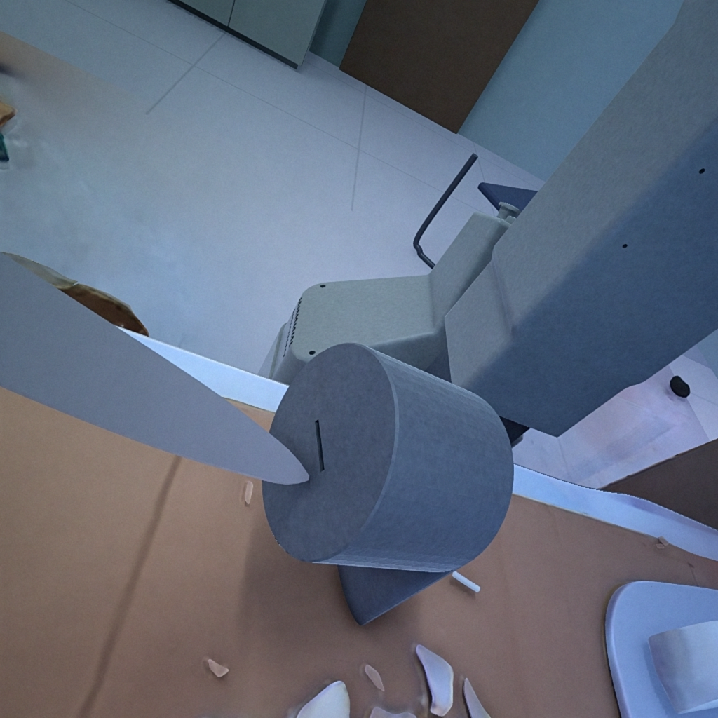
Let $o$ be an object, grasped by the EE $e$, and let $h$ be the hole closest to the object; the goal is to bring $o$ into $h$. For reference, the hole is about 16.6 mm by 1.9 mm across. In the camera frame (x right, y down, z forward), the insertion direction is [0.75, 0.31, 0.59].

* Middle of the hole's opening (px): [319, 444]
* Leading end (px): [307, 478]
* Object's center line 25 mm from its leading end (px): [253, 448]
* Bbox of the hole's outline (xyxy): [314, 418, 324, 472]
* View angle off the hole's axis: 55 deg
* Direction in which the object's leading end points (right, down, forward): [0.47, 0.47, 0.75]
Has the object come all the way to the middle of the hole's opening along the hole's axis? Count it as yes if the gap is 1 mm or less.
Yes
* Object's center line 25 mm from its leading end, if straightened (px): [229, 462]
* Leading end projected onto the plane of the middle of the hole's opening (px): [309, 478]
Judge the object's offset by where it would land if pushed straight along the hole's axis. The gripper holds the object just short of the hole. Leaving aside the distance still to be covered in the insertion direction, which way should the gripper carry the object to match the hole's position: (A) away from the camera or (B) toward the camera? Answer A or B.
B
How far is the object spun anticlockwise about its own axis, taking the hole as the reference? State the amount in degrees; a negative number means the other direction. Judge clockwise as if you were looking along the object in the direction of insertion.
-1
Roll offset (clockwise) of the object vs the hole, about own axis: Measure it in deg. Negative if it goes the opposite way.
1
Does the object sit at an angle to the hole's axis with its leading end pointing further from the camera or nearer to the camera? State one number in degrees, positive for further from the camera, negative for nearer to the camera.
18
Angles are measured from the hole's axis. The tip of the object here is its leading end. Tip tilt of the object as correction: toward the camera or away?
As correction, the tip should be tilted 18° toward the camera.
